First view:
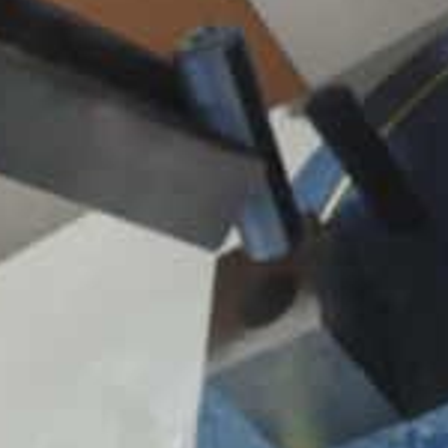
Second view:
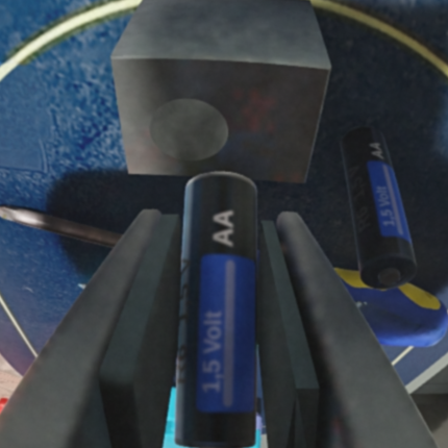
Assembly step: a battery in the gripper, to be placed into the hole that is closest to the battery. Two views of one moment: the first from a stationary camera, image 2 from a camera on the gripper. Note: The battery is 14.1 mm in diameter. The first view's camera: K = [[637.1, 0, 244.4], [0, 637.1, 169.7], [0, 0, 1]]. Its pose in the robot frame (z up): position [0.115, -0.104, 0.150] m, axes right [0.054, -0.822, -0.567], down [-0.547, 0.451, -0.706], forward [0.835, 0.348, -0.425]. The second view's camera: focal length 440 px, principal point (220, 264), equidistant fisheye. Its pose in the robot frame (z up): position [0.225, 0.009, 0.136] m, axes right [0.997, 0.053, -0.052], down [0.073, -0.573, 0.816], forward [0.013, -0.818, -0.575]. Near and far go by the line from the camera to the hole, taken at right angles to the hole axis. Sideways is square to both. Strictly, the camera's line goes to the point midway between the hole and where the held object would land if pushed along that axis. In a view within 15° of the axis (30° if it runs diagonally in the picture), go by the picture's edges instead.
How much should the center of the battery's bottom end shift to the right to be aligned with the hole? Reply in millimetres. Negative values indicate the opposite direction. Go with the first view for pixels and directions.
-10

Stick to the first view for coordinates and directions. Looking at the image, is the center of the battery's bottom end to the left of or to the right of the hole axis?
right

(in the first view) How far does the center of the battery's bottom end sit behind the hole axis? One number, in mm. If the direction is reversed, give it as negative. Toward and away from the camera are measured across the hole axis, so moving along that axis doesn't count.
3

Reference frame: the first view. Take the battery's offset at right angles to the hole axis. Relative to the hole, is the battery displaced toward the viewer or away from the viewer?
Away from the viewer
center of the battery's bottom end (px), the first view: (274, 241)
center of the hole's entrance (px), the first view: (267, 299)
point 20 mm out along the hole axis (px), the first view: (215, 240)
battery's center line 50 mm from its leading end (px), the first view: (202, 31)
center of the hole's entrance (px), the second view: (188, 131)
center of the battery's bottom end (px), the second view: (221, 186)
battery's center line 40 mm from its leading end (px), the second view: (216, 395)
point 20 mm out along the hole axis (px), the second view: (176, 203)
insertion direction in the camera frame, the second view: [0.05, -0.82, 0.58]
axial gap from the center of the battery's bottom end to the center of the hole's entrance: 8 mm
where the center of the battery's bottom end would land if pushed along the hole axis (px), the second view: (223, 159)
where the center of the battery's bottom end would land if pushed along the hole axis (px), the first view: (294, 264)

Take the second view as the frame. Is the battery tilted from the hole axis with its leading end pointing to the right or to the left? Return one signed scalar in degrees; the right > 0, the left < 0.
-4
